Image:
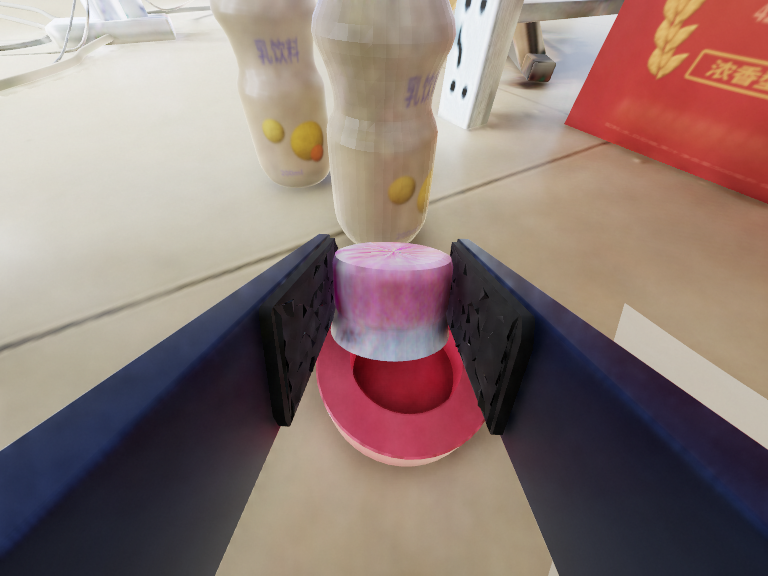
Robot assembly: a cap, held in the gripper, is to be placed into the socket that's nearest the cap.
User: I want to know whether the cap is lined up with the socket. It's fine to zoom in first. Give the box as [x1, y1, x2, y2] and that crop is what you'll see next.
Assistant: [250, 150, 560, 460]
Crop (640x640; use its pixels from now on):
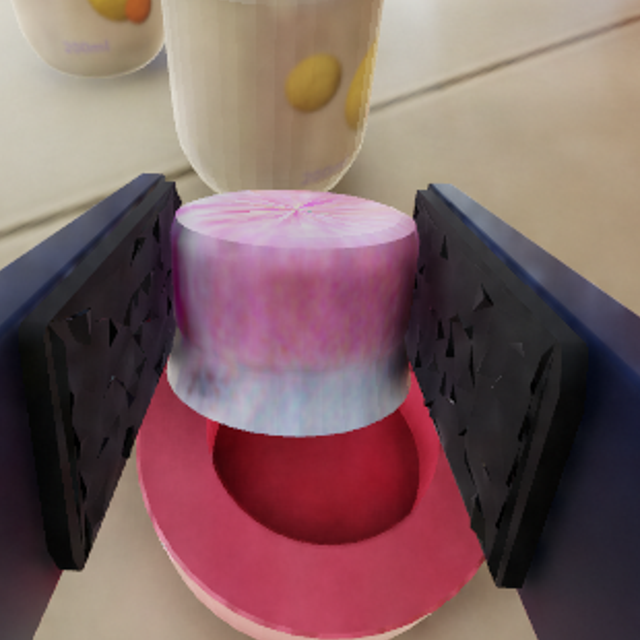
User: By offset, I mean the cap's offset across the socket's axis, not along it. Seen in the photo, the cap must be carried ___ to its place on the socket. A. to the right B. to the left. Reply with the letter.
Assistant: A
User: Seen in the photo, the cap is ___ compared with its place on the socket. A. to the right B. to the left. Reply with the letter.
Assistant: B
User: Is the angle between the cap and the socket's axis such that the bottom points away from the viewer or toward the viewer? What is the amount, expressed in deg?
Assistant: toward, 30.2 degrees
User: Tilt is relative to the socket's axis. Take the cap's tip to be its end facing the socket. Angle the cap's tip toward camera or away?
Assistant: away
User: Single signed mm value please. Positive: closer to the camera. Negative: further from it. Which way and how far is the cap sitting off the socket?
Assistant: -2
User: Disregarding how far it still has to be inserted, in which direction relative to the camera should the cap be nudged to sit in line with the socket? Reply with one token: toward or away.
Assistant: toward
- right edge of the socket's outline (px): (439, 439)
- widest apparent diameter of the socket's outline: 235 px
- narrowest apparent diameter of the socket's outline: 215 px
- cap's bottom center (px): (288, 363)
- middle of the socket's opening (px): (322, 421)
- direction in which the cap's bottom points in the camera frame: [-0.04, 0.94, 0.35]
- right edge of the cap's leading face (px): (410, 374)
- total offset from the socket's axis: 0.007 m
